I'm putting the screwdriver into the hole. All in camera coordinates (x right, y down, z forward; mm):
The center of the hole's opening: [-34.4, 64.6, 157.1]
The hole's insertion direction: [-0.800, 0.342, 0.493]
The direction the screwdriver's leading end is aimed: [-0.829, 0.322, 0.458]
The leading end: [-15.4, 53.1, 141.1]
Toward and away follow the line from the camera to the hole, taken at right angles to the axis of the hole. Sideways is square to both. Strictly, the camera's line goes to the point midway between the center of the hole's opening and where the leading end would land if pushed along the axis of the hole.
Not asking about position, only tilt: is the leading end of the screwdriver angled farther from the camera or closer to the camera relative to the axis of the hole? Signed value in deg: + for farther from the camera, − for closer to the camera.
-3

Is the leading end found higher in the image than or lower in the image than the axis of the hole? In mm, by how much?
Higher, 2 mm

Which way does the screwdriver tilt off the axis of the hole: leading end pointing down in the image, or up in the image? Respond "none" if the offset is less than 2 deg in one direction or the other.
none

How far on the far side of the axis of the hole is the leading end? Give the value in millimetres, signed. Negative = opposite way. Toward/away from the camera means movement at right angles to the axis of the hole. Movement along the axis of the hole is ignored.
-4
